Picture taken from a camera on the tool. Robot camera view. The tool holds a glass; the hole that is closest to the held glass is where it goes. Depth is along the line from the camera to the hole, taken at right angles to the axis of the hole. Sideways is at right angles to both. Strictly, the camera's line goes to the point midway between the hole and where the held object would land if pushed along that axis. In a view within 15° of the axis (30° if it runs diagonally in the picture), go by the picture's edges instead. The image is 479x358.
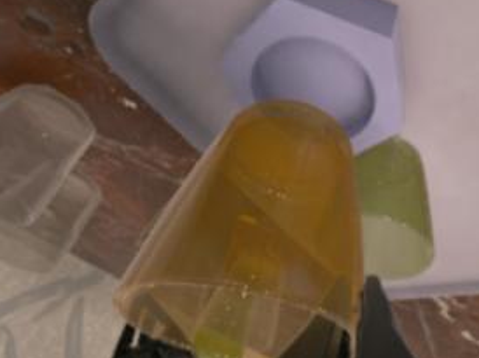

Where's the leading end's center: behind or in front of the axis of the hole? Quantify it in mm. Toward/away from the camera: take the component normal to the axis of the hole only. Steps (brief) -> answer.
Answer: Leading end at (291, 145), hole at (311, 97)
Gap along the axis ≈ 30.7 mm
Pushed straight in, it lands at (307, 108)
Its miss has a component of 12.4 px away from the viewer
Scale that way ≈ 1.41 px/mm
Offset = 12.4 / 1.41 = 8.8 mm
=> behind, 8.8 mm

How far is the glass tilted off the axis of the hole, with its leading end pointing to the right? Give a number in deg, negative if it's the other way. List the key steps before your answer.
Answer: Leading end at (291, 145)
50 mm back along its center line: (269, 229)
If it were straight, that would be at (257, 226)
The difference has a component of 11.9 px to the right
At about 2.44 px/mm, that's 11.9 / 2.44 = 4.9 mm
Its rear end leans asin(4.9 / 50) = 6° that way, so its leading end points to the left
=> -6

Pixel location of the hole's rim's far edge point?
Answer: (294, 138)

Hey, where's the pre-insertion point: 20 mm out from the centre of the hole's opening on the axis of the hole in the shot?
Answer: (302, 120)

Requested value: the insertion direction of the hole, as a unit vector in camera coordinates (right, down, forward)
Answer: [0.20, -0.72, 0.66]
